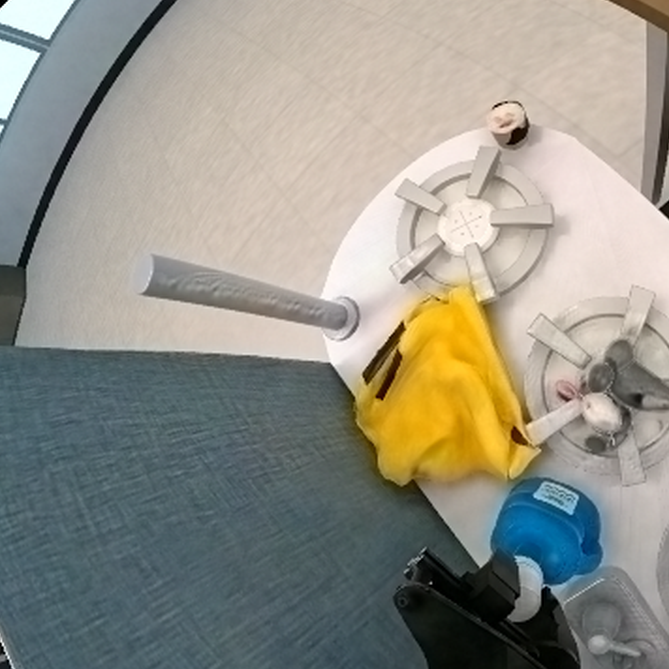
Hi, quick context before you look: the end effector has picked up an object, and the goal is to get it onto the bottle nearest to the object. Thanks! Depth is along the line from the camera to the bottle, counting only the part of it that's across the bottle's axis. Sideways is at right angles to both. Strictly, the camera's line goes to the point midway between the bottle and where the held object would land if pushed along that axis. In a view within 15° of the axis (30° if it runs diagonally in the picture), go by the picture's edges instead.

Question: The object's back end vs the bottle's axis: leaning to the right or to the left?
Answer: right
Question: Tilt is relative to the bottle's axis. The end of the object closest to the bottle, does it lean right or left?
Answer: It leans left.
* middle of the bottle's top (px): [524, 563]
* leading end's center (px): [516, 578]
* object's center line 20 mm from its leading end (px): [518, 600]
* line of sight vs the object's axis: 29°
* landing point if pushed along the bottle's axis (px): [524, 564]
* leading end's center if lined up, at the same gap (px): [517, 576]
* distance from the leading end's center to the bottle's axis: 1 mm
